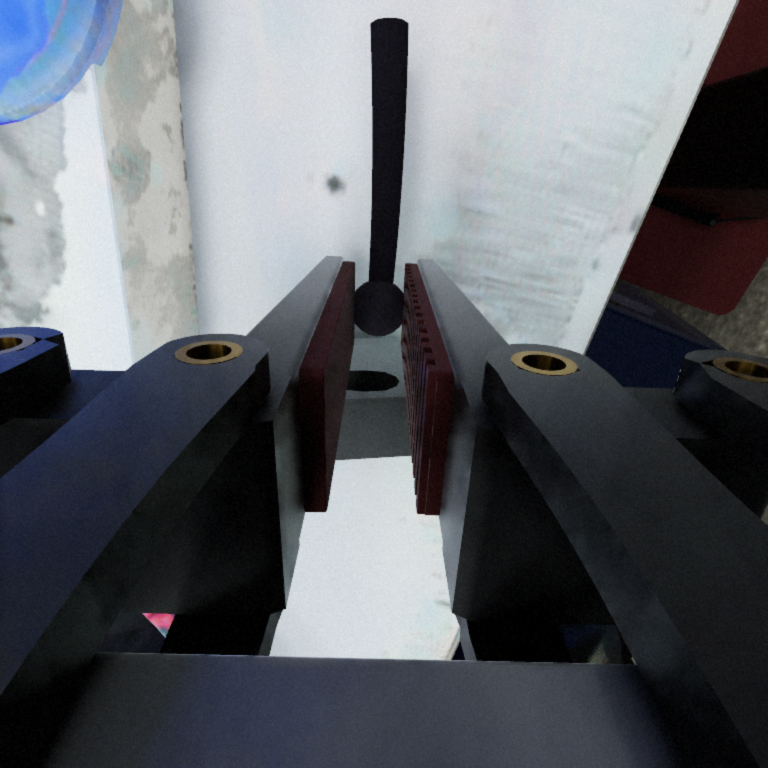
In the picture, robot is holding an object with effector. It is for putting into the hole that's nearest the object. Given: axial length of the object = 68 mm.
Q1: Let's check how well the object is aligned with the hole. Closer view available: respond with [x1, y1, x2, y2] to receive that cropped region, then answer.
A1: [130, 70, 540, 480]
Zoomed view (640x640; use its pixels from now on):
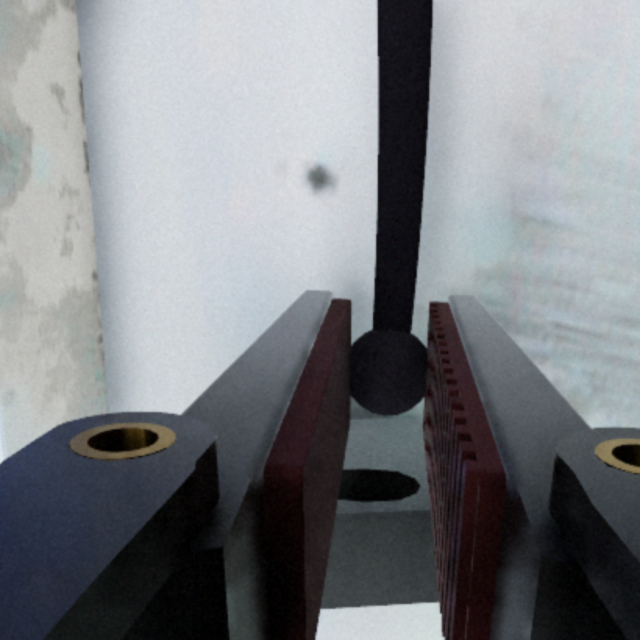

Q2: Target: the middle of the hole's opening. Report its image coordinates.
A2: [365, 484]

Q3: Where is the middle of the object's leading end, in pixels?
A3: [387, 415]

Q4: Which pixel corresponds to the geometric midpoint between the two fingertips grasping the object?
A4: [388, 369]

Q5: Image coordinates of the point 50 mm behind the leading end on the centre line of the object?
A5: [395, 74]

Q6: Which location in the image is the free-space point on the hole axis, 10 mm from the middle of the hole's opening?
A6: [366, 430]

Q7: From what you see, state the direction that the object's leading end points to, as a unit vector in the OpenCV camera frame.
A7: [-0.03, 0.93, 0.35]

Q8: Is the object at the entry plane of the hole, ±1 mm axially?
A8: No

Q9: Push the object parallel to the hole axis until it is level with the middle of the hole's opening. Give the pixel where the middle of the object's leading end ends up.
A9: [385, 489]

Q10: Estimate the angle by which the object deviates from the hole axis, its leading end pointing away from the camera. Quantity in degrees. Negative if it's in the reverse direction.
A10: -2.0

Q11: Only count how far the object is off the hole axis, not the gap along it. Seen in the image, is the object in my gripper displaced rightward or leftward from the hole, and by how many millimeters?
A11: Rightward, 4 mm

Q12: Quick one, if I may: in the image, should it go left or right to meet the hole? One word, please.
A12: left

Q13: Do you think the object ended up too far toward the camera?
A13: Yes

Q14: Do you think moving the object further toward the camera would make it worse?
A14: Yes
